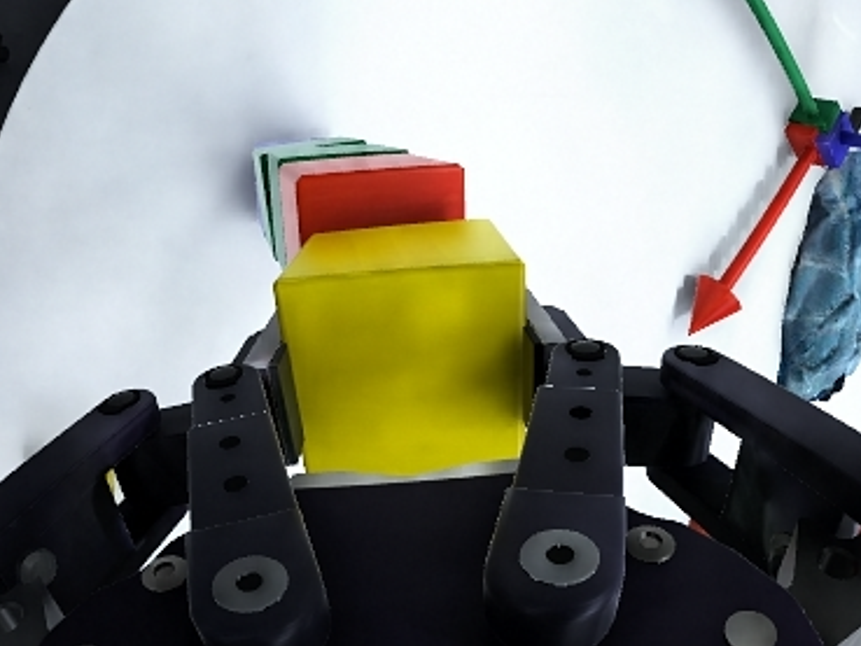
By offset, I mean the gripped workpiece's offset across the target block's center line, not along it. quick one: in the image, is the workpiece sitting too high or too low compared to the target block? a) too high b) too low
b
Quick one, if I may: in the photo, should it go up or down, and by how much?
Up, 15 mm
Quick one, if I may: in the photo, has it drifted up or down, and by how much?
Down, 15 mm
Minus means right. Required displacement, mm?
3 mm
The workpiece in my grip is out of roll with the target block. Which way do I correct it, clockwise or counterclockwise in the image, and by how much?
Clockwise, by 3.1°.
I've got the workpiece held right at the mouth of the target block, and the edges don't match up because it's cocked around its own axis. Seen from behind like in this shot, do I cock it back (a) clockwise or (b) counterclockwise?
a
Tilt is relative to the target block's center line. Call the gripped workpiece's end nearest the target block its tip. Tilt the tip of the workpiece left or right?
Left
